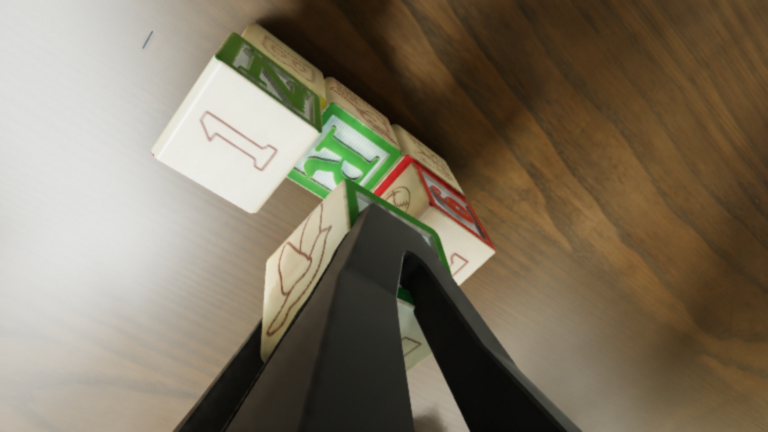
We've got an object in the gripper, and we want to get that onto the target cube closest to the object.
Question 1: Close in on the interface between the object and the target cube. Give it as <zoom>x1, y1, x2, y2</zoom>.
<zoom>180, 50, 510, 380</zoom>
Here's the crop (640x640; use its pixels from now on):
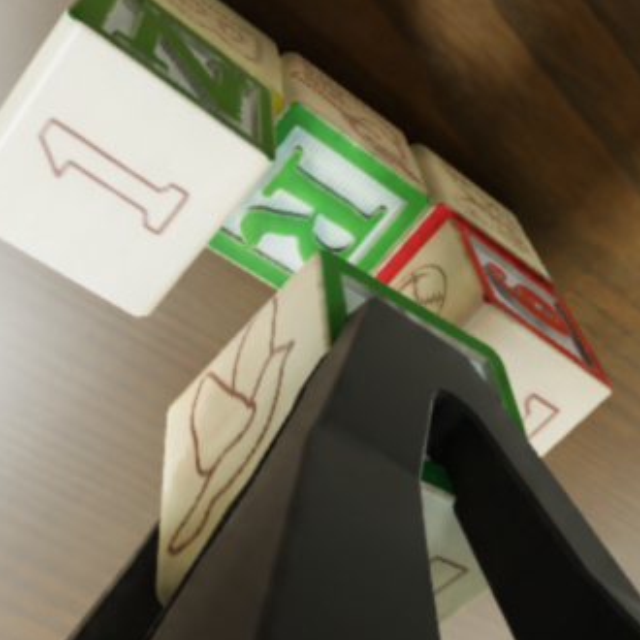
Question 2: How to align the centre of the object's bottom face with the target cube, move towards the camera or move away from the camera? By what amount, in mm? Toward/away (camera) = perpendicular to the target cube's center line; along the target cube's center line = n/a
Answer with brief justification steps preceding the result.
Leading end at (336, 374), target cube at (313, 218)
Gap along the axis ≈ 46.7 mm
Pushed straight on, it lands at (313, 216)
Its miss has a component of 2.5 px towards the camera
Scale that way ≈ 5.39 px/mm
Offset = 2.5 / 5.39 = 0.5 mm
So: away, 0.5 mm
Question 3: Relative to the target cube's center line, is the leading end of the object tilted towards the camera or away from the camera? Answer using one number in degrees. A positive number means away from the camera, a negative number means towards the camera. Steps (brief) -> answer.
Leading end at (336, 374)
10 mm back along its center line: (343, 434)
If it were straight, that would be at (343, 423)
The difference has a component of 11.1 px away from the camera
At about 6.71 px/mm, that's 11.1 / 6.71 = 1.7 mm
Its back end leans asin(1.7 / 10) = 10° that way, so its leading end points towards the camera
So: -10
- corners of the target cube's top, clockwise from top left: (293, 95), (437, 199), (329, 324), (186, 237)
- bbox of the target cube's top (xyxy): [186, 95, 437, 324]
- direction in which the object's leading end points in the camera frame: [-0.14, -0.66, 0.74]
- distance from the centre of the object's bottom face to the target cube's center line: 0.5 mm
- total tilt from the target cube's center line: 10°
